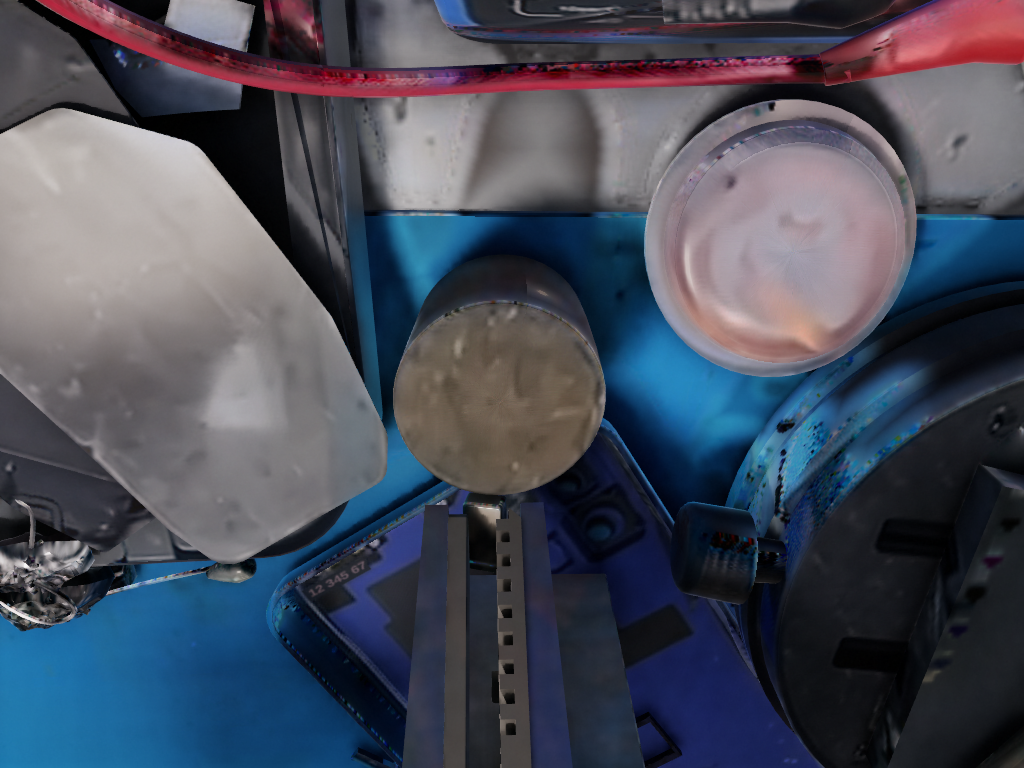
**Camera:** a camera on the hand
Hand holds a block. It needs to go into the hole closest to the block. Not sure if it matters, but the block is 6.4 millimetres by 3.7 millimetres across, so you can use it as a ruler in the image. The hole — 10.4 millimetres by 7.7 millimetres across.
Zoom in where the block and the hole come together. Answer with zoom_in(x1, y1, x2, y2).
zoom_in(370, 450, 660, 740)
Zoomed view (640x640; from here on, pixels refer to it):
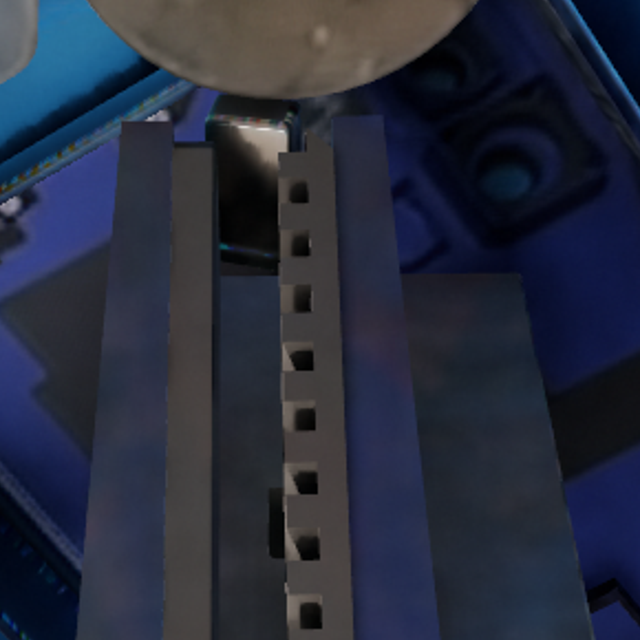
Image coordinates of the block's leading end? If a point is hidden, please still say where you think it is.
[255, 255]
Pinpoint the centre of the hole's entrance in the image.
[334, 521]
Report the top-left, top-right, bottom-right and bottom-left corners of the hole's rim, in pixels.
[268, 488], [397, 486], [403, 556], [268, 559]
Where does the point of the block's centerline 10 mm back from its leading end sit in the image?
[254, 140]
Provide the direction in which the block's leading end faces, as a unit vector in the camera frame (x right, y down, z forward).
[-0.01, 0.92, 0.40]
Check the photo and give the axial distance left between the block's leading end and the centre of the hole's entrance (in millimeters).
24 mm
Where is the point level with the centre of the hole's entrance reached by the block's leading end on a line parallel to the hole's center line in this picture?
[258, 508]
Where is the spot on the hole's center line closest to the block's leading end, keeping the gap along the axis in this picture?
[335, 267]
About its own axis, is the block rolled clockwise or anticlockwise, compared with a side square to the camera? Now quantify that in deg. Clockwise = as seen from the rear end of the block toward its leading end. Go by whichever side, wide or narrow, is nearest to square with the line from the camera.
clockwise, 13°
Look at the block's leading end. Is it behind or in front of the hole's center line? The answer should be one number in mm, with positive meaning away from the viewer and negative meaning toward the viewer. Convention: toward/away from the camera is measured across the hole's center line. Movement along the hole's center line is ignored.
1
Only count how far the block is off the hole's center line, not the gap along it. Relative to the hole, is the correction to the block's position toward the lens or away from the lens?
Toward the lens
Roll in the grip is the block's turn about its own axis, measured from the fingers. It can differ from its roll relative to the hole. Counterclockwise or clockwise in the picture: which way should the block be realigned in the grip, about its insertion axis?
counterclockwise
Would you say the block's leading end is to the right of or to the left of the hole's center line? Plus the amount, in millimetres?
left, 6 mm
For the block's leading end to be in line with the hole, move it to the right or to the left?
right
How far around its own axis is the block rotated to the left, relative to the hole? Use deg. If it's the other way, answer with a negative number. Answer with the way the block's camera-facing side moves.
13
